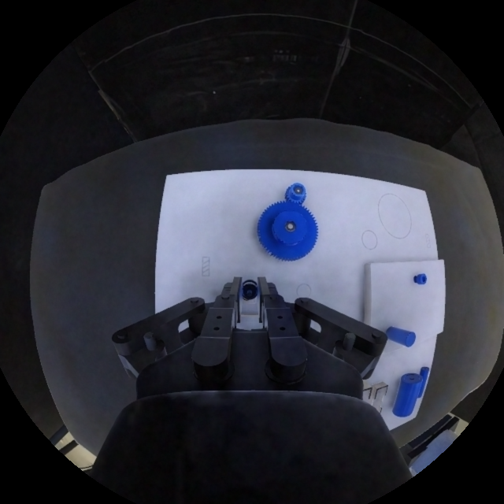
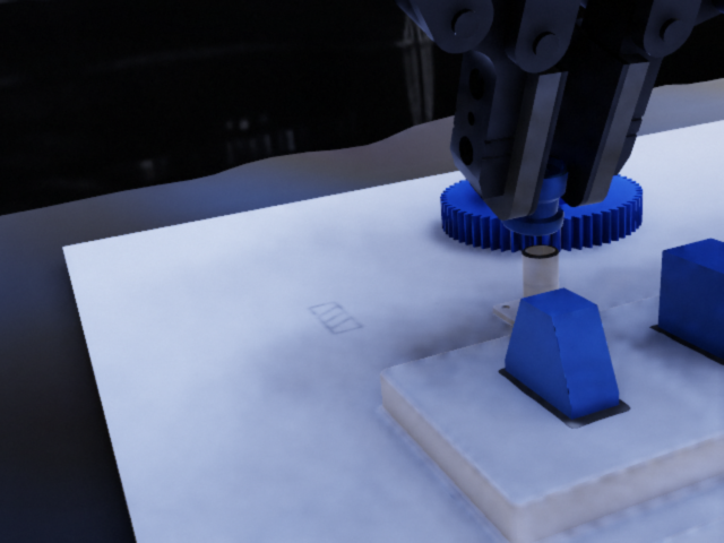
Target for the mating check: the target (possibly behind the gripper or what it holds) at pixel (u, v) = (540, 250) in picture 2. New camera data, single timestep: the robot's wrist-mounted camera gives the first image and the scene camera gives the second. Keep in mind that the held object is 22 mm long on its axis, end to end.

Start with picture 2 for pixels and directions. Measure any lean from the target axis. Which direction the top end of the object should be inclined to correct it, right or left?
It should be inclined to the left.

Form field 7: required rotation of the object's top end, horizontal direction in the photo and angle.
Left, 7.5°

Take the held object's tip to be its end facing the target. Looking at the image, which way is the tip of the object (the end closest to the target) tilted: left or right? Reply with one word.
left

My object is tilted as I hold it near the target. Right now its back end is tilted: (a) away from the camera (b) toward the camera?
b

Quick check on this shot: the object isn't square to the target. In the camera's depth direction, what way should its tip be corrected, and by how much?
Toward the camera, 10.9°

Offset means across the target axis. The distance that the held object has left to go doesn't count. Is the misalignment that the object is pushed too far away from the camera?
Yes

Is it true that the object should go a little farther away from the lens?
No

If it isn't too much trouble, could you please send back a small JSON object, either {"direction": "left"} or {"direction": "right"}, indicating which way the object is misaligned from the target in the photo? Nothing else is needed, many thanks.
{"direction": "left"}
